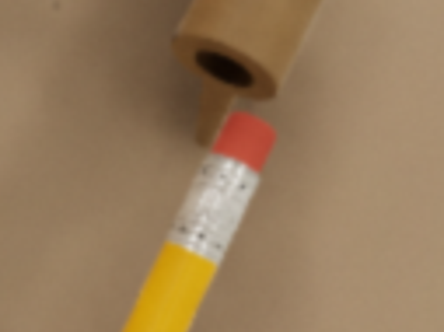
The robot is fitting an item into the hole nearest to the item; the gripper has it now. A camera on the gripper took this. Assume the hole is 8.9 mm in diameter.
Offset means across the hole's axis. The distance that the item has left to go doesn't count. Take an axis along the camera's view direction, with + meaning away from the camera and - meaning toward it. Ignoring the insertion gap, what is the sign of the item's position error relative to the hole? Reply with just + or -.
-
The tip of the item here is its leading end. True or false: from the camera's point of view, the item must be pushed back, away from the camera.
True
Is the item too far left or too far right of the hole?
right
